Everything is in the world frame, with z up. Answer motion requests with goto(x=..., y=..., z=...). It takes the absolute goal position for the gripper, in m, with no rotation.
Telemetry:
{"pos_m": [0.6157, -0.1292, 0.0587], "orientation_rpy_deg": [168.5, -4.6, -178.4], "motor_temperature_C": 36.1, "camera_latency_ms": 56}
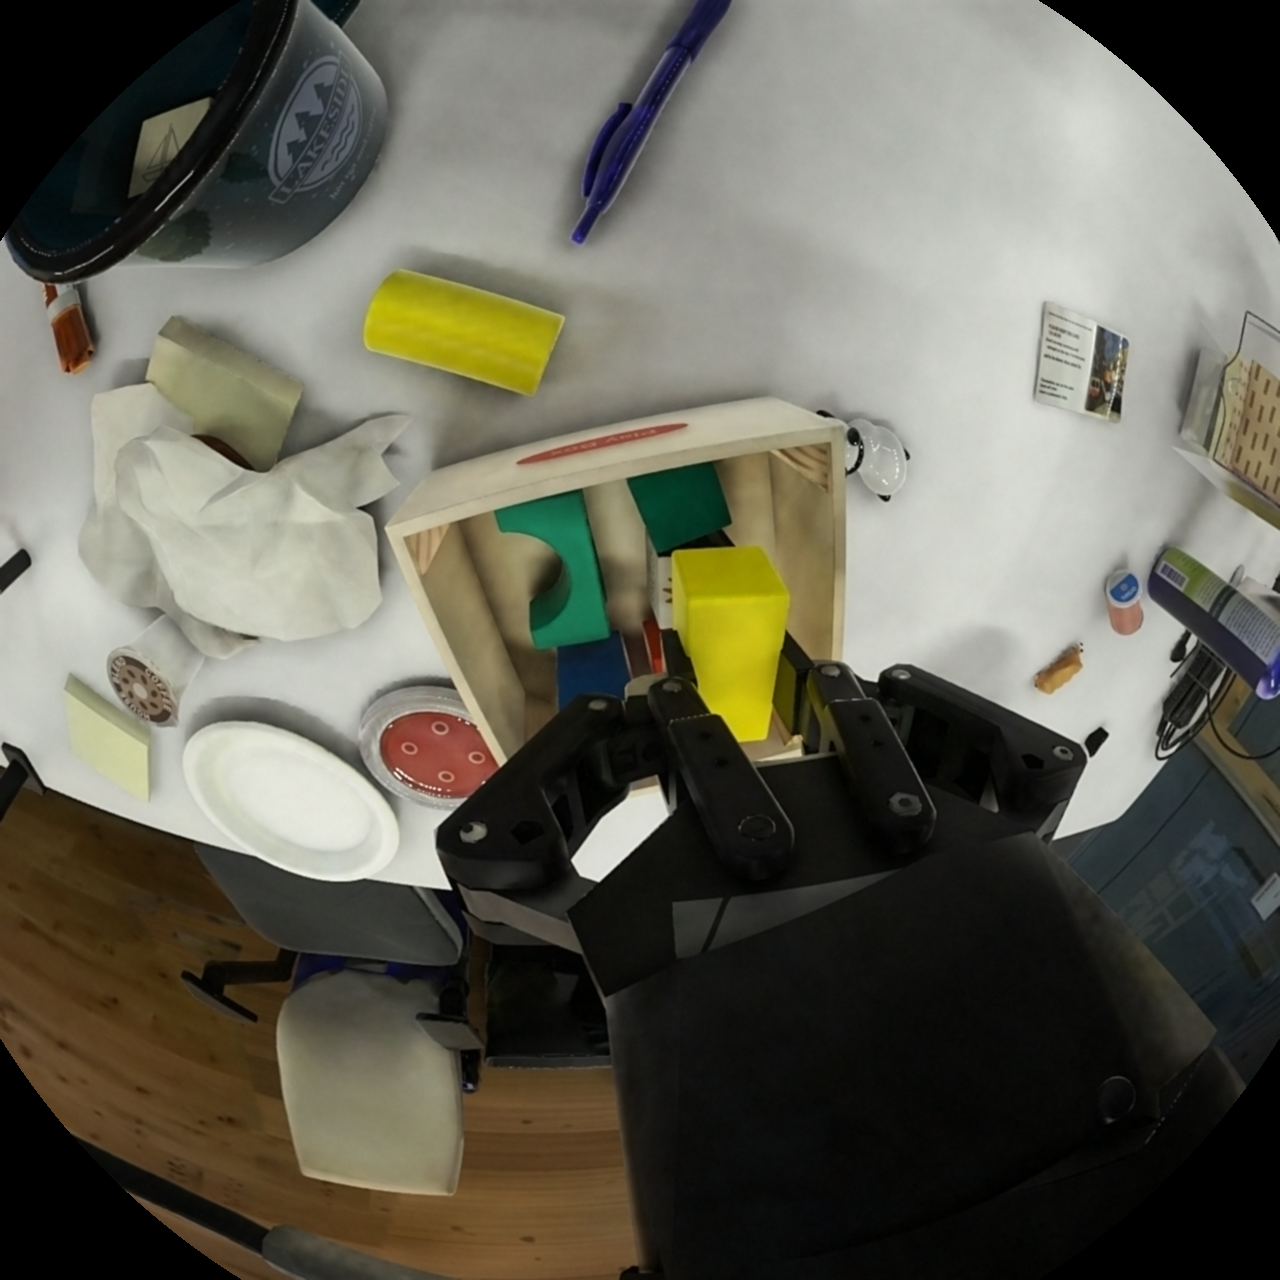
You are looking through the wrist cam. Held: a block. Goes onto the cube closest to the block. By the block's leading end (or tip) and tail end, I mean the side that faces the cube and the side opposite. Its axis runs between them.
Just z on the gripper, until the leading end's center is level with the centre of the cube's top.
goto(x=0.6157, y=-0.1292, z=0.0419)
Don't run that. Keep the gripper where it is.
goto(x=0.6157, y=-0.1292, z=0.0587)
